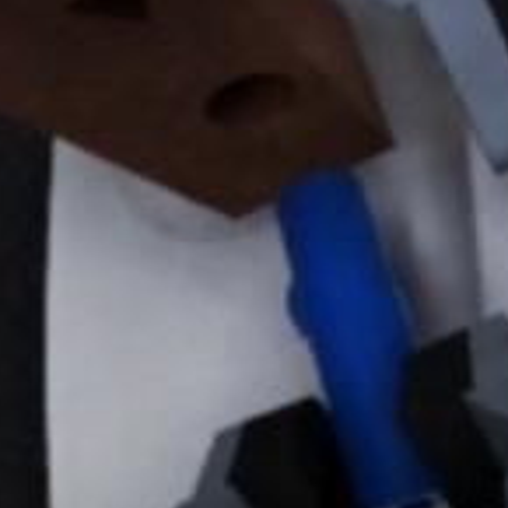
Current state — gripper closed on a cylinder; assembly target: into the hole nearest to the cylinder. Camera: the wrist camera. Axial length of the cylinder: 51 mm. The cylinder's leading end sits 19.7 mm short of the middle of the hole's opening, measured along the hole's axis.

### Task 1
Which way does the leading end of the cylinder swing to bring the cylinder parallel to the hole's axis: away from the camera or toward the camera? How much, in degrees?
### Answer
toward, 11 degrees
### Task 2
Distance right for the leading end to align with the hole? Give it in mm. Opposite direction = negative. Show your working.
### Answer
Leading end at [318, 195], hole at [252, 100]
Gap along the axis ≈ 19.7 mm
Pushed straight in, it lands at [284, 89]
Its miss has a component of 34.6 px right
Scale that way ≈ 6.05 px/mm
Offset = 34.6 / 6.05 = 5.7 mm
Final answer: -5.7
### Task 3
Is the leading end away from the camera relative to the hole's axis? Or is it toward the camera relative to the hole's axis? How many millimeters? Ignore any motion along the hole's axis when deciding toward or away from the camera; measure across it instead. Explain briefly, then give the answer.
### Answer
Leading end at [318, 195], hole at [252, 100]
Gap along the axis ≈ 19.7 mm
Pushed straight in, it lands at [284, 89]
Its miss has a component of 0.6 px toward the camera
Scale that way ≈ 2.96 px/mm
Offset = 0.6 / 2.96 = 0.2 mm
Final answer: toward, 0.2 mm
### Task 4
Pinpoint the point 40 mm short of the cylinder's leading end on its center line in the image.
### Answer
[392, 437]
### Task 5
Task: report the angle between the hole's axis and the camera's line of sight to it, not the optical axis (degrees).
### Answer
60 degrees
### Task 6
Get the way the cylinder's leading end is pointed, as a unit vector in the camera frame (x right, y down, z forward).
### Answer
[-0.29, -0.84, 0.46]
